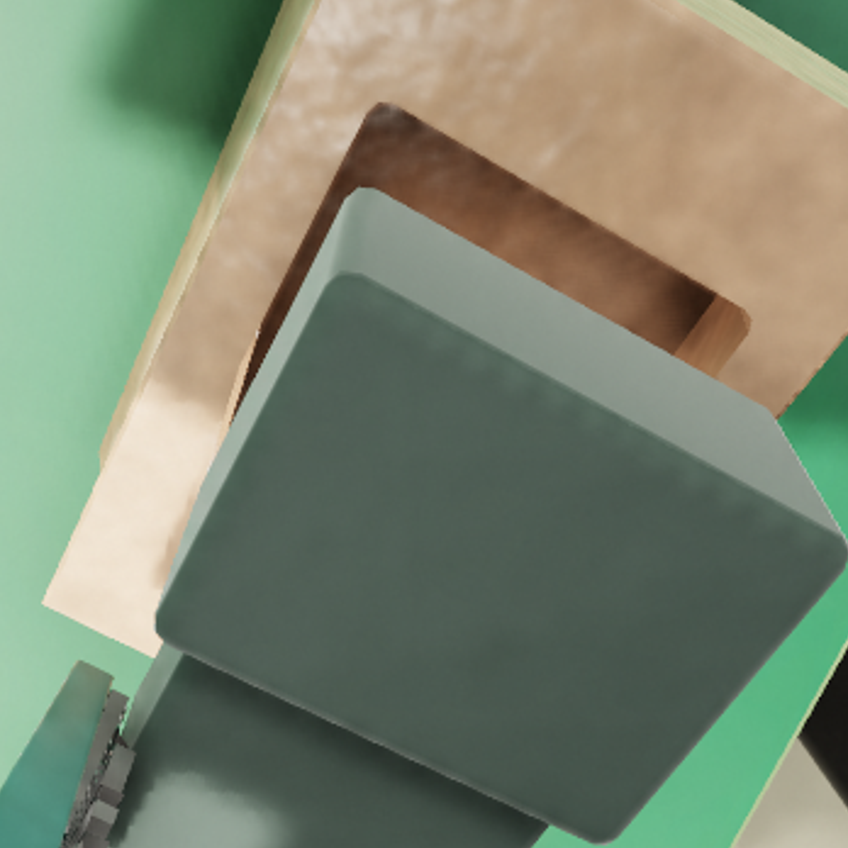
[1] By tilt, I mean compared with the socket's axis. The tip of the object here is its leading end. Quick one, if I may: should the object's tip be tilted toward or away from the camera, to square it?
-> Toward
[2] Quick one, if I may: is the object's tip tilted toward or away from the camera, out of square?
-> Away
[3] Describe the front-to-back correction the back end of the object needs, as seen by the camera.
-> Leaning away from the camera
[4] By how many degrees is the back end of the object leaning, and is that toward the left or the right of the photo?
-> 3°, toward the right.
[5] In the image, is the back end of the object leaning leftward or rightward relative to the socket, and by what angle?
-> Rightward, 3°
